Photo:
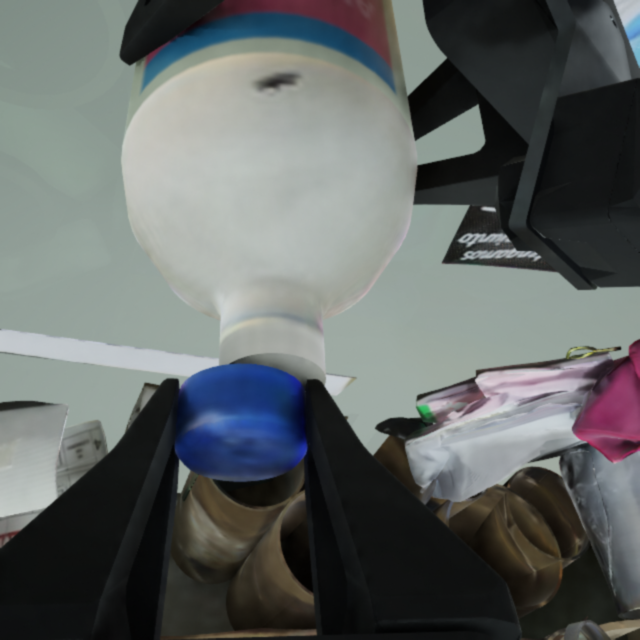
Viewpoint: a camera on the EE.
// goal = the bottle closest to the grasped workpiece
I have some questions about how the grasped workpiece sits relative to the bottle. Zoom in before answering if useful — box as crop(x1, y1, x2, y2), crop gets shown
crop(80, 190, 400, 510)
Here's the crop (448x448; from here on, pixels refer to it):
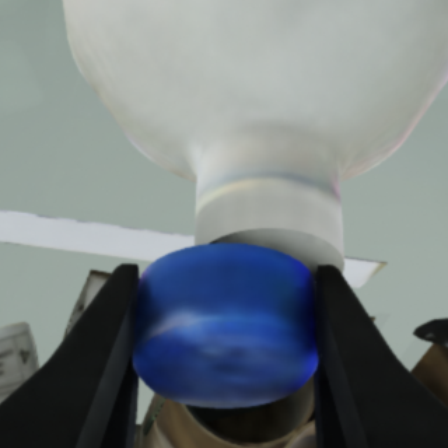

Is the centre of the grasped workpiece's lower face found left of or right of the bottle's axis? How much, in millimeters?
Left, 6.6 mm

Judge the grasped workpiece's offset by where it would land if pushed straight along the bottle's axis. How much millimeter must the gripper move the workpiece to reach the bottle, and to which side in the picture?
6.6 mm to the right

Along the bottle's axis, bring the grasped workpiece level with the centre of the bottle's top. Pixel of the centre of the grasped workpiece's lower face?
(228, 277)

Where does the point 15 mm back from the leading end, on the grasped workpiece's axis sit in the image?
(225, 375)

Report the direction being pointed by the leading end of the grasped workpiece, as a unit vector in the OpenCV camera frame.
[-0.04, -0.82, 0.57]

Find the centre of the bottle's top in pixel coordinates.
(269, 268)

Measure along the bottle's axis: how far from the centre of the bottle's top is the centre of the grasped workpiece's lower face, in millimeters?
2.1 mm

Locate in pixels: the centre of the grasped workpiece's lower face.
(227, 288)

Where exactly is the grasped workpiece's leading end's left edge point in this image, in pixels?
(138, 288)

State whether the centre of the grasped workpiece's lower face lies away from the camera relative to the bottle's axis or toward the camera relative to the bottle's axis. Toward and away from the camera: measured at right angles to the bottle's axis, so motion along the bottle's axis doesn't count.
Away

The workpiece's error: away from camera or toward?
Away from the camera.
